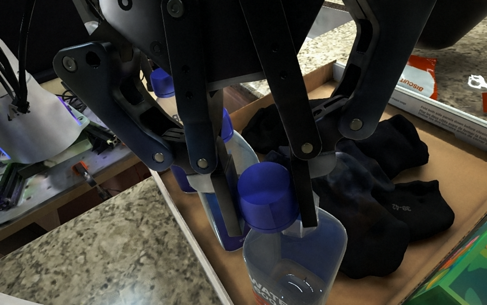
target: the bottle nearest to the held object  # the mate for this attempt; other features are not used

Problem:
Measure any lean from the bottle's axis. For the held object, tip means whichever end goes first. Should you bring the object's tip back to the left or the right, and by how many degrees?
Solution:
The left, 6°
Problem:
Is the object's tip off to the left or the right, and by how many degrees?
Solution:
The right, 6°
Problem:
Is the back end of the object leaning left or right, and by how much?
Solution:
Left, 6°
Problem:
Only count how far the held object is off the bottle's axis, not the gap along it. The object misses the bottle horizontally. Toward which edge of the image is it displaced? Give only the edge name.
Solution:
left
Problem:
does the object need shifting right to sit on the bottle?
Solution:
yes
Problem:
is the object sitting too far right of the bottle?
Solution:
no
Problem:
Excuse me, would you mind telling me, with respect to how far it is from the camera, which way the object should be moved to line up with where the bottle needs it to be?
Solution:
Farther from the camera
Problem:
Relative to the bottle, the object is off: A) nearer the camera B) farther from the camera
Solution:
A
